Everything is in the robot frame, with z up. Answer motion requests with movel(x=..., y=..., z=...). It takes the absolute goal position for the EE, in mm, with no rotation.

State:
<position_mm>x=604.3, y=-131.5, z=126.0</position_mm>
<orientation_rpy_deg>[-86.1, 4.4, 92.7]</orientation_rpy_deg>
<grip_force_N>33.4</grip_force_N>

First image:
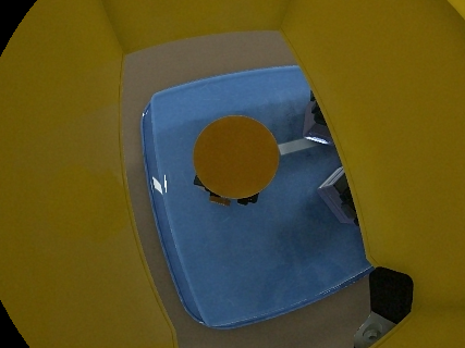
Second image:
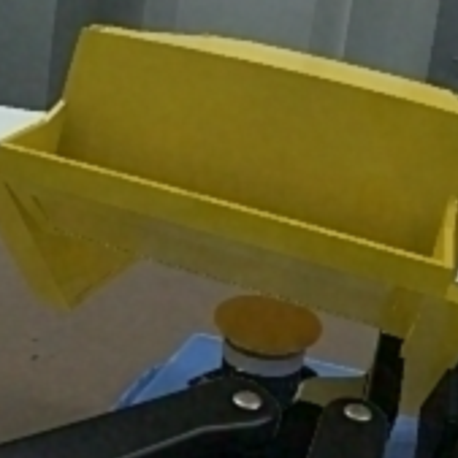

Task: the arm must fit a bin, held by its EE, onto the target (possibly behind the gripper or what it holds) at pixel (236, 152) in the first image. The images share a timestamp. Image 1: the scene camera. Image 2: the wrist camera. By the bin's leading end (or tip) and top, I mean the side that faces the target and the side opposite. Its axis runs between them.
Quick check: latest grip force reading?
33.4 N
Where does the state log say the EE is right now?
x=604.3, y=-131.5, z=126.0
